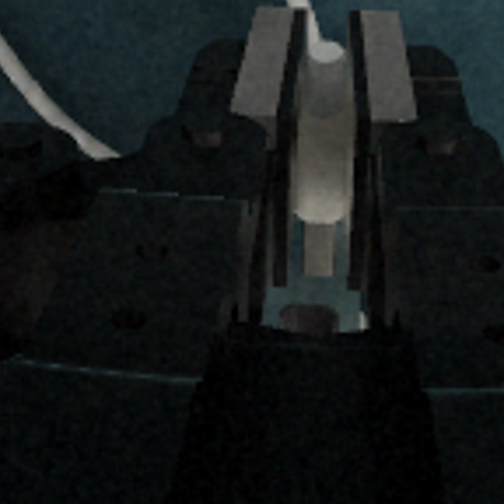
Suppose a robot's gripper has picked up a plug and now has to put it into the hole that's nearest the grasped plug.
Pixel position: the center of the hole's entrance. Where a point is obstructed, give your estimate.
(308,350)

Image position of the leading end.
(319,242)

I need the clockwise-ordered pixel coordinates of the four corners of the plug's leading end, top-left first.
(304,210), (336,211), (333,276), (301,274)

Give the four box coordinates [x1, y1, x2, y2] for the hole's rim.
[279, 307, 337, 396]

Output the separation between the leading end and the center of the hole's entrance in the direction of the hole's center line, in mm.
13.9

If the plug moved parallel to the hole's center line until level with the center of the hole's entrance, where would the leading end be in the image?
(310,299)

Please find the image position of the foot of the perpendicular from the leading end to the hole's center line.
(317,295)

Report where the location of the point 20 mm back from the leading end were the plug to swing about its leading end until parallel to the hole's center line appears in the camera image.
(333,146)

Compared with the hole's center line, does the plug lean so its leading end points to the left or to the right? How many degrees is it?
4° right

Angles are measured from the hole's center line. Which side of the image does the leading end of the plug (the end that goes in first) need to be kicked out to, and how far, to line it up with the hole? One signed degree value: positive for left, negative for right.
4°

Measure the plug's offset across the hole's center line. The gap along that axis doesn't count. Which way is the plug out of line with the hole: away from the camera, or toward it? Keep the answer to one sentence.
It is out of line away from the camera.

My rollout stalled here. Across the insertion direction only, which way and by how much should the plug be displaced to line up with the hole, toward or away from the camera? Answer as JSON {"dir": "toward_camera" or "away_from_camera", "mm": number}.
{"dir": "toward_camera", "mm": 9.5}

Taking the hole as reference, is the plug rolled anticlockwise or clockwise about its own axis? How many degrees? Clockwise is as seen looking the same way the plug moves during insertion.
1° clockwise

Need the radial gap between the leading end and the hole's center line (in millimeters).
9.5

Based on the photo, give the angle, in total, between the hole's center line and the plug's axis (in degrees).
4
